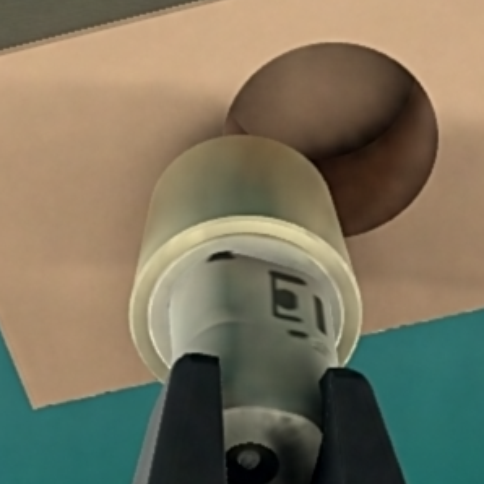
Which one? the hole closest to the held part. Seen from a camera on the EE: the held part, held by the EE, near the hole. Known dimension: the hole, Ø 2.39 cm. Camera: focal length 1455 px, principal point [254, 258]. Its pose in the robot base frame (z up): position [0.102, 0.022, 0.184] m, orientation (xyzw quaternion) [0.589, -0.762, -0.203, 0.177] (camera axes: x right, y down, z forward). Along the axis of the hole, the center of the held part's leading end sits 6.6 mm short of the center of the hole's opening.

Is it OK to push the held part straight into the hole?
No. Move the held part 10.4 mm right and 4.1 mm to the near side. Then push it straight in.

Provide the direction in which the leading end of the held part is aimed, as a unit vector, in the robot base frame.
[0.01, 0.00, -1.00]

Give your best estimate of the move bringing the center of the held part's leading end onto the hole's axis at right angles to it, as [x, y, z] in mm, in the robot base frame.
[2.6, -10.9, 0.0]

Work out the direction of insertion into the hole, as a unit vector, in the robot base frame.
[0.00, 0.00, -1.00]

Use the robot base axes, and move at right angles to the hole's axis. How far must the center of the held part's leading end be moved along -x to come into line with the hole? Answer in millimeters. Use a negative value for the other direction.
-2.6
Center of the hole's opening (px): [330, 144]
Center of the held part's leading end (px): [241, 217]
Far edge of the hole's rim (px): [338, 238]
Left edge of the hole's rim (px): [221, 156]
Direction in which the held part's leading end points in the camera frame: [-0.03, -0.53, 0.85]
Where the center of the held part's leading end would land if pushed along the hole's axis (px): [239, 187]
